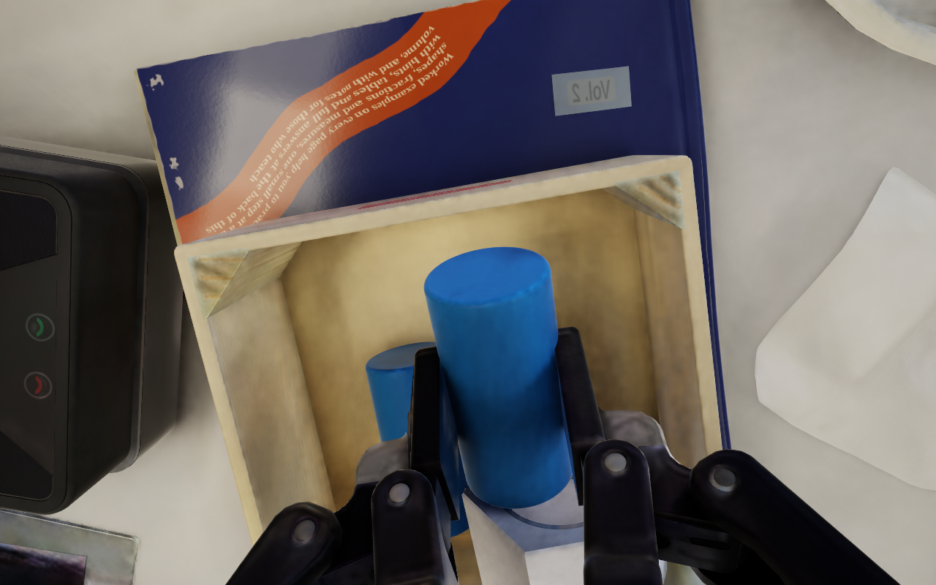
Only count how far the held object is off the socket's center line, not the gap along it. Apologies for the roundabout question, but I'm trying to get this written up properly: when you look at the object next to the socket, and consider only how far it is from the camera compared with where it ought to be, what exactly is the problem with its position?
It's too far from the camera

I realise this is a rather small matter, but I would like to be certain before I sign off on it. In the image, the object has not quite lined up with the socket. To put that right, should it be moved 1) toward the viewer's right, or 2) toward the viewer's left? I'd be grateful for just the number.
1

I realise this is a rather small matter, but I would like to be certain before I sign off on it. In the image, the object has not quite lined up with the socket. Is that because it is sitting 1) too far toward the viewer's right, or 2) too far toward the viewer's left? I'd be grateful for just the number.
2

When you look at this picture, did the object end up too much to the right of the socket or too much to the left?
left
